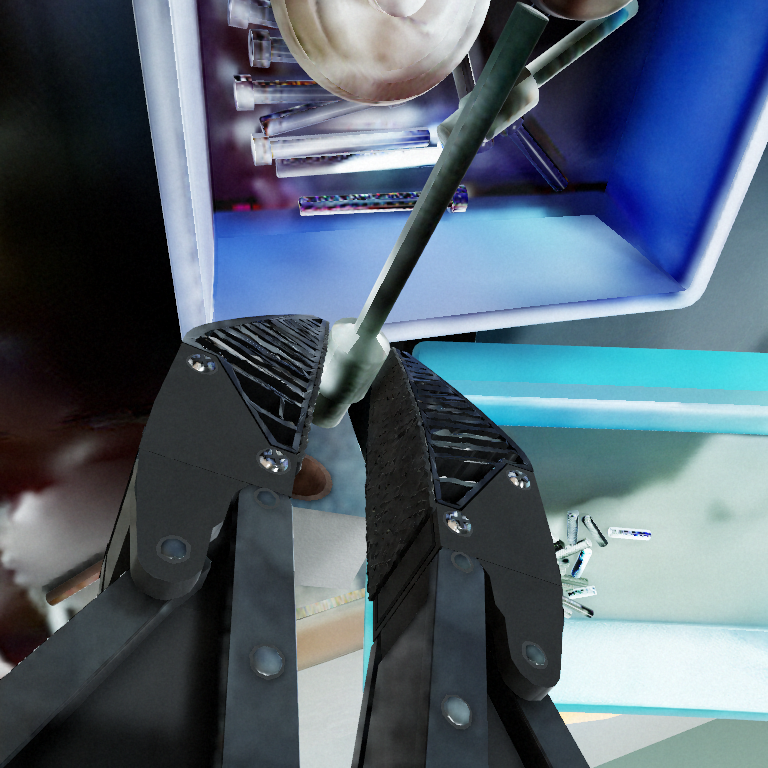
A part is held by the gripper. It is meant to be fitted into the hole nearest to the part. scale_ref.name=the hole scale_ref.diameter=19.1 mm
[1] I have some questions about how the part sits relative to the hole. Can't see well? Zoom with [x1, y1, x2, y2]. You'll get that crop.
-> [110, 190, 460, 540]
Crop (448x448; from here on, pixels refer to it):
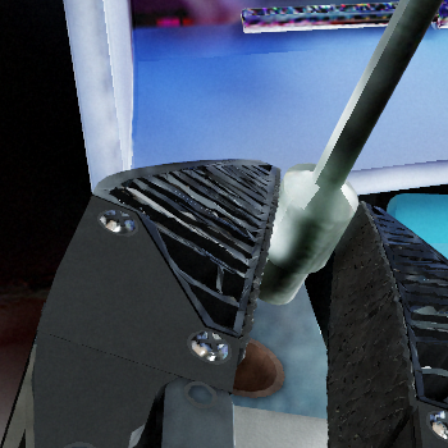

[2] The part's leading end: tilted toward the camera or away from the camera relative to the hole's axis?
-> Away

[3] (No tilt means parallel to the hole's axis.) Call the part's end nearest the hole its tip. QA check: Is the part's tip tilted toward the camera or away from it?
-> The tip is tilted 16° away from the camera.

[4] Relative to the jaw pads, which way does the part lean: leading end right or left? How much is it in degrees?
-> Right, 1°

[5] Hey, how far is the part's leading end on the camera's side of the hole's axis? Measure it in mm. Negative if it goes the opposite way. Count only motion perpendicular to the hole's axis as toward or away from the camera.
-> -3.3

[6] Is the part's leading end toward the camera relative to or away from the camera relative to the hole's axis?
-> Away
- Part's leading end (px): (272, 285)
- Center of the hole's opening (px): (237, 362)
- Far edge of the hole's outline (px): (247, 340)
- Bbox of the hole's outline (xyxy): [197, 335, 276, 392]
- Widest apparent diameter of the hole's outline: 83 px
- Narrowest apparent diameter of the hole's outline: 49 px
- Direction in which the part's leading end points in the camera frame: [-0.39, 0.65, 0.65]
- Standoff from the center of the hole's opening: 20.5 mm
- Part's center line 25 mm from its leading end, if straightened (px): (315, 190)
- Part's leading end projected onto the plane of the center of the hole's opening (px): (240, 354)
